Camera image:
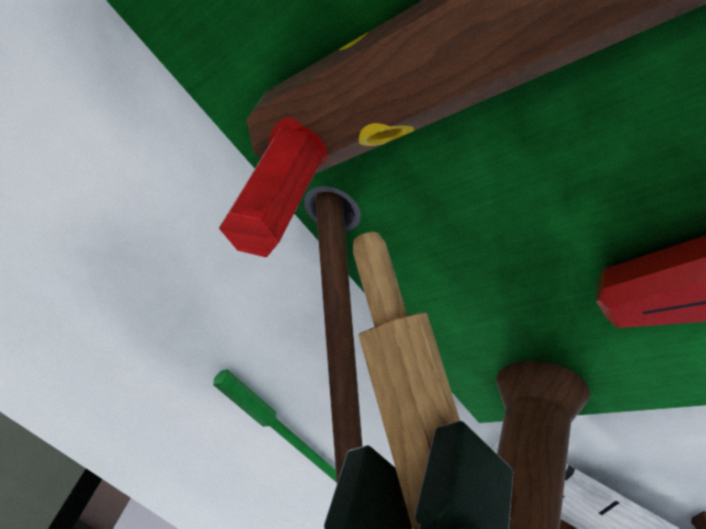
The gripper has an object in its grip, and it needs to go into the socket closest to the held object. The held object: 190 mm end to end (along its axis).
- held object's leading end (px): (365, 236)
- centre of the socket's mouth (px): (386, 135)
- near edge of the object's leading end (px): (364, 232)
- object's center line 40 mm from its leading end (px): (415, 403)
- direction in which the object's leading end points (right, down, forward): [-0.27, -0.93, 0.25]
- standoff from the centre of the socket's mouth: 2.4 cm
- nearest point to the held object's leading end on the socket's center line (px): (407, 229)
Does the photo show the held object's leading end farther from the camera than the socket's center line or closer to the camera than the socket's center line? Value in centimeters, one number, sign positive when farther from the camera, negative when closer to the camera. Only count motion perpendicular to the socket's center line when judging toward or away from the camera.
-0.6
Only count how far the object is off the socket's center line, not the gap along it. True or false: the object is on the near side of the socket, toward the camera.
True
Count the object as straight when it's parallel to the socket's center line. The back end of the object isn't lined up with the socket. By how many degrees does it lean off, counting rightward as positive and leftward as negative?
+4°
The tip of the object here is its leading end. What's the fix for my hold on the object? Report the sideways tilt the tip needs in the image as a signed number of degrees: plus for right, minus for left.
4°
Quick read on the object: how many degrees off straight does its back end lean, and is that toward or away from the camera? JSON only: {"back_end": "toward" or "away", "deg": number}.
{"back_end": "toward", "deg": 9}
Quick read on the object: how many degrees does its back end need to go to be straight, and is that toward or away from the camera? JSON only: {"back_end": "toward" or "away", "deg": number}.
{"back_end": "away", "deg": 9}
